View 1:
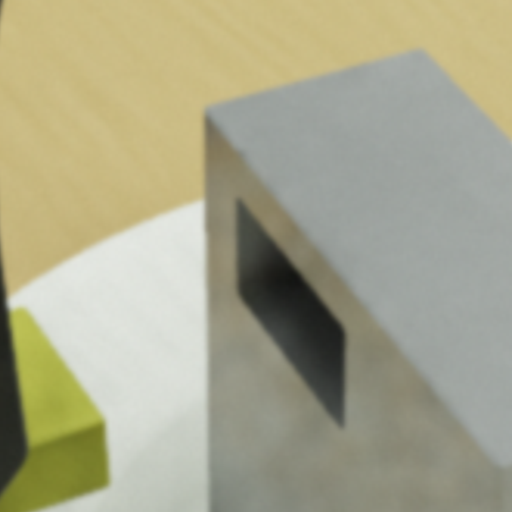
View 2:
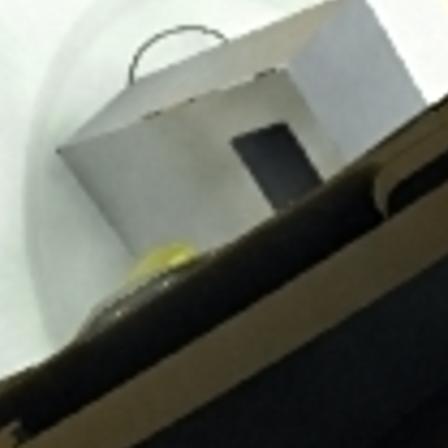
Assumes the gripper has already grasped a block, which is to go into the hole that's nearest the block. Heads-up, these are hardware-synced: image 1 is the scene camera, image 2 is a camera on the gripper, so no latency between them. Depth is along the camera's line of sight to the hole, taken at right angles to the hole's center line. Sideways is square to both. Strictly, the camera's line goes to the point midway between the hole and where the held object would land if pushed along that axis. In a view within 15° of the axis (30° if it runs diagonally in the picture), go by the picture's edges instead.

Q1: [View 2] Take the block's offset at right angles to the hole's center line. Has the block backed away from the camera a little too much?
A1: Yes
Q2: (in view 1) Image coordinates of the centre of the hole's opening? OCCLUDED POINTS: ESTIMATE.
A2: (289, 311)
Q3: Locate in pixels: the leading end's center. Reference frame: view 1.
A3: (68, 393)
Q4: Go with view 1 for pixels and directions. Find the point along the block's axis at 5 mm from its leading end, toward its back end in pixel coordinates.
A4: (32, 405)
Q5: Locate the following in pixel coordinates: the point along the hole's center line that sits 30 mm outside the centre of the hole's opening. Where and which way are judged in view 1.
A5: (79, 372)
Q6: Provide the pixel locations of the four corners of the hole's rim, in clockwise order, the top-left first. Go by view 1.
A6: (236, 194), (345, 330), (344, 433), (237, 293)
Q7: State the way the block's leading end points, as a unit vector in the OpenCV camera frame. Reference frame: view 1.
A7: [0.93, -0.26, 0.25]
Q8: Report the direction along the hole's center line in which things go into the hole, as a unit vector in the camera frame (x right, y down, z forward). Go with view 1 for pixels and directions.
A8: [0.94, -0.23, 0.26]
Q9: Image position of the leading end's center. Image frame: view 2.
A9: (210, 299)
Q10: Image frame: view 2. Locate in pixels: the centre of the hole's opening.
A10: (295, 192)
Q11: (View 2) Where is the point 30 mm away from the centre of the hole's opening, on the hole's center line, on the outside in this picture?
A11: (219, 285)
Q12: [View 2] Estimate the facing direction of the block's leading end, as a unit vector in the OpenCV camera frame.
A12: [0.56, -0.61, 0.56]
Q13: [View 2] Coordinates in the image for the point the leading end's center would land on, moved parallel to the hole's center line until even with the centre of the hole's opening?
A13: (292, 198)
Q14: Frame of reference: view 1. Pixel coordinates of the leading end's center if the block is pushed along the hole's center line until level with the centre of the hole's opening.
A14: (293, 327)
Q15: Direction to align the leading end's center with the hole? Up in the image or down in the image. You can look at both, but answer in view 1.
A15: Up
